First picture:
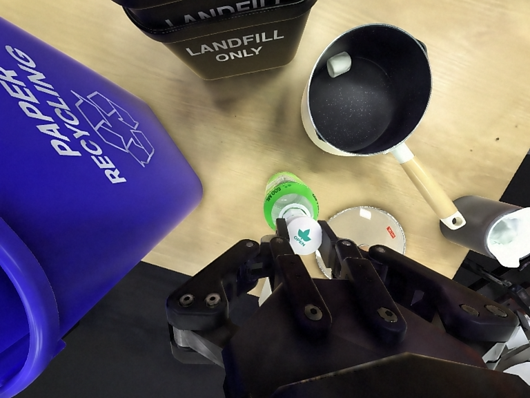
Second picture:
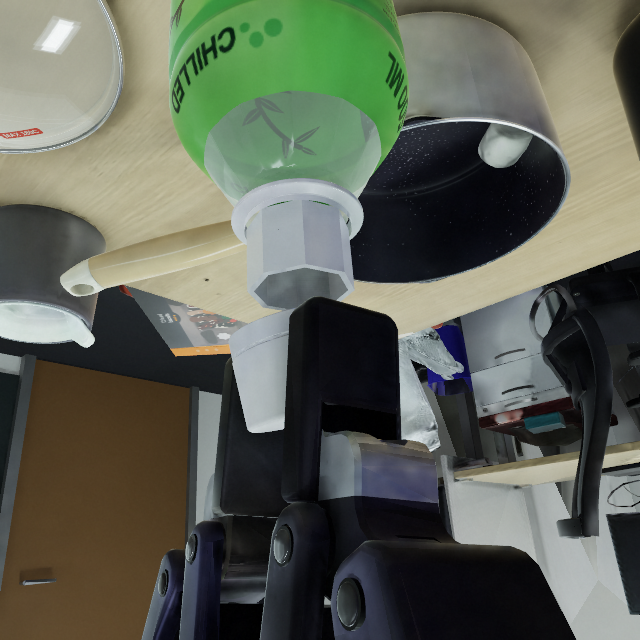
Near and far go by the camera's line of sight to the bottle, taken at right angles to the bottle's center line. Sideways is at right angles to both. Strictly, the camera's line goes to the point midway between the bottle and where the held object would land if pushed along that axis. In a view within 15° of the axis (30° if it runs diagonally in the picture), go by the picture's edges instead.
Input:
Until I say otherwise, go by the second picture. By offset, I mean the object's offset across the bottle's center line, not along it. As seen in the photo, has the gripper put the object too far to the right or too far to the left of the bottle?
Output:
It has put it too far to the left.
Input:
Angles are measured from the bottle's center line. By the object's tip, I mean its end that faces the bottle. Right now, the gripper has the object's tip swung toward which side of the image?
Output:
Left
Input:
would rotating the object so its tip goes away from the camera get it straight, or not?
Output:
yes
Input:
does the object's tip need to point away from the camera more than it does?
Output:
yes
